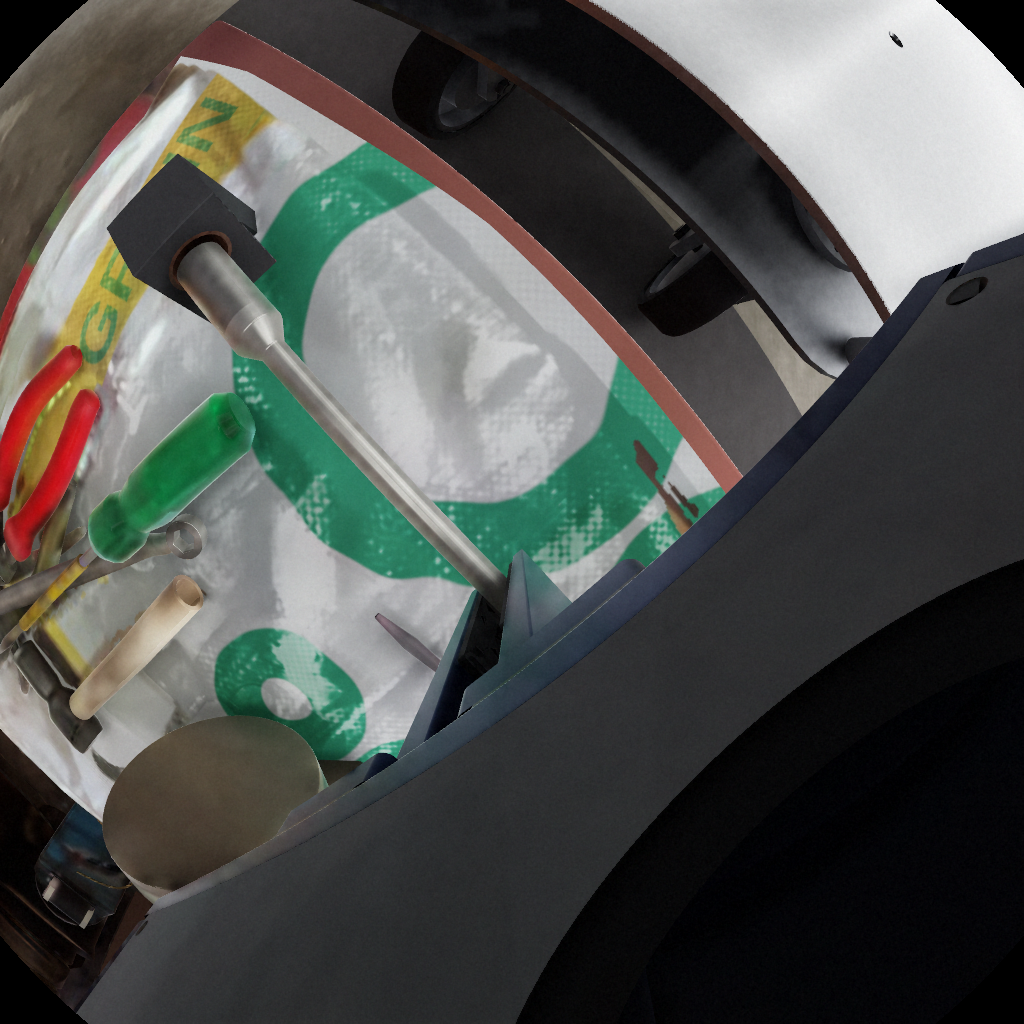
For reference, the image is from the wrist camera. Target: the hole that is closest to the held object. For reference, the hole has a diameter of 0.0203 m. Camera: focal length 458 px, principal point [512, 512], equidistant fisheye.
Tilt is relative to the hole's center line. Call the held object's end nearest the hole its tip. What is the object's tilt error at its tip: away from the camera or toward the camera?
The tip is off by 6° toward the camera.
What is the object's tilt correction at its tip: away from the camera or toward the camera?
The tip needs 6° away from the camera.
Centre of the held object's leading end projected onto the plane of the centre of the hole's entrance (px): [195, 258]
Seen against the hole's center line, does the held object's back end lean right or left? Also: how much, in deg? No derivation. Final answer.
Right, 1°
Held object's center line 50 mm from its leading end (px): [286, 366]
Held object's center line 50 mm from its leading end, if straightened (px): [277, 362]
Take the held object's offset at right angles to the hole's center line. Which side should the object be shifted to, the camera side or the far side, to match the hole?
The far side, 2.7 mm.
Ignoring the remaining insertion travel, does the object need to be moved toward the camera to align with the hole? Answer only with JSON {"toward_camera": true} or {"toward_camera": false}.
{"toward_camera": false}
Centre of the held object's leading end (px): [199, 263]
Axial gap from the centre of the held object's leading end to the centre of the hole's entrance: 2.9 mm
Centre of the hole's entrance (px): [200, 261]
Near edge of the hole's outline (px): [187, 244]
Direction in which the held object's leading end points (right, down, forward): [-0.67, -0.72, -0.16]
